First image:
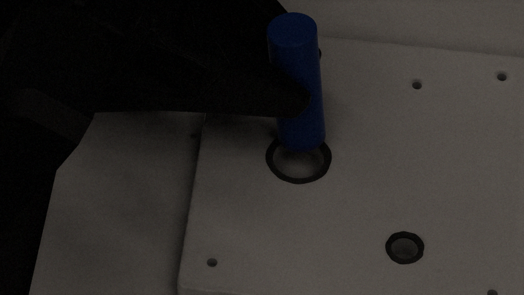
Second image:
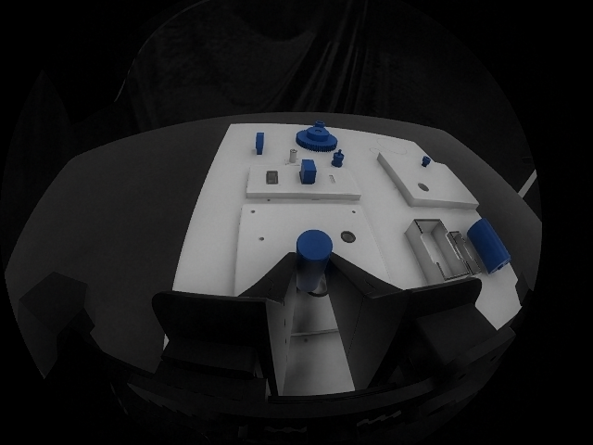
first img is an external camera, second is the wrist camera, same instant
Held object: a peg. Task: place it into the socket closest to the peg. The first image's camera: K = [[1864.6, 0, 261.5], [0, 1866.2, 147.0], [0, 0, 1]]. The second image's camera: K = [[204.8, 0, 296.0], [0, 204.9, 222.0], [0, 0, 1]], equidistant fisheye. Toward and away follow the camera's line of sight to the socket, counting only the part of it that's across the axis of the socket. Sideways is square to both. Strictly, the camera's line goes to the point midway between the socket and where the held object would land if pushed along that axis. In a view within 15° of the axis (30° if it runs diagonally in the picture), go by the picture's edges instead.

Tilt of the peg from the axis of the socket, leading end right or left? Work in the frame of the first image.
right

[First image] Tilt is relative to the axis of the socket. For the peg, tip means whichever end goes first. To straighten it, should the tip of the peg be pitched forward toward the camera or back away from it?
The tip should be pitched back away from the camera.

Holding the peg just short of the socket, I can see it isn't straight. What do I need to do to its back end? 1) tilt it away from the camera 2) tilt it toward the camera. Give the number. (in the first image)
2

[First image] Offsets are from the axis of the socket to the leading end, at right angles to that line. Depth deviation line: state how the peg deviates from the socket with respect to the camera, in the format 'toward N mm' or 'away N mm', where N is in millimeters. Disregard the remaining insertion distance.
away 7.4 mm

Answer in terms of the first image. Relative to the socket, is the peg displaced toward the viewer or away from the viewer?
Away from the viewer

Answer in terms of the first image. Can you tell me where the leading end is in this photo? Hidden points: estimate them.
(302, 135)

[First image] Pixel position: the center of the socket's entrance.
(298, 157)

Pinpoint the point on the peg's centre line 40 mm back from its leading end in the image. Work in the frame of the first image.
(293, 49)

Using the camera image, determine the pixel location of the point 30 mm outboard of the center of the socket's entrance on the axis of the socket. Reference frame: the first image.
(303, 101)

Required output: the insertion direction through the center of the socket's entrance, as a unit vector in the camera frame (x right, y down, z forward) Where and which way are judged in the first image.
[-0.04, 0.61, 0.79]

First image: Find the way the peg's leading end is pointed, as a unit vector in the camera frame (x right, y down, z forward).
[0.08, 0.69, 0.72]

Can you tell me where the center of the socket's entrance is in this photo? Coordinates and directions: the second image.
(317, 282)

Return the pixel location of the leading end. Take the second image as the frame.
(307, 280)

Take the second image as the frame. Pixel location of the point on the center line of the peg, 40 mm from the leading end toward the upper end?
(312, 253)

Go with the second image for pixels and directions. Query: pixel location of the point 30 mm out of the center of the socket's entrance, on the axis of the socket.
(327, 257)

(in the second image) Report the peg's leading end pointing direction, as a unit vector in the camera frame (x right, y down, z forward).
[-0.02, 0.57, 0.82]

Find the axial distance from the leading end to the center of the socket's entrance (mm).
2.5 mm

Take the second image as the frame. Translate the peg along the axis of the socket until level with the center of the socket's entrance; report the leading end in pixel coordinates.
(306, 282)

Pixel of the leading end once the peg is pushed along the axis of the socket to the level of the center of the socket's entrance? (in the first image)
(301, 140)

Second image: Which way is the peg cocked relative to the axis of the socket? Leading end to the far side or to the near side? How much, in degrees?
far side, 9.0 degrees

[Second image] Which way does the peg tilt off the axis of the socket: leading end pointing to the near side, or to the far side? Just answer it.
far side
